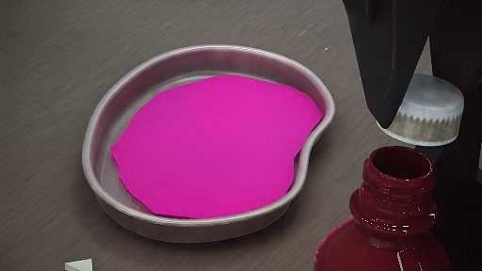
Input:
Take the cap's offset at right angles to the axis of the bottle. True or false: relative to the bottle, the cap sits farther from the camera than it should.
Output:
True
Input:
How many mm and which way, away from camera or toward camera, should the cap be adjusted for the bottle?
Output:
7 mm toward the camera.
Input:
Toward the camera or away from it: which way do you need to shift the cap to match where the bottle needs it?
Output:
Toward
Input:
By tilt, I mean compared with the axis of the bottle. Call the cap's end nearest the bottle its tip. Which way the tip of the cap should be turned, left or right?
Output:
It should be turned to the right.
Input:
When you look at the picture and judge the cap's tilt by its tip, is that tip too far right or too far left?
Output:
The tip is too far left.
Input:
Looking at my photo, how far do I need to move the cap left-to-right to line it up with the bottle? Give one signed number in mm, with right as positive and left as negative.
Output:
-3 mm
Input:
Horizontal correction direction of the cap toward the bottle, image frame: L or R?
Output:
L
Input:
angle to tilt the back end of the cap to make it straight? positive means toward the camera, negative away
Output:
+3.5°
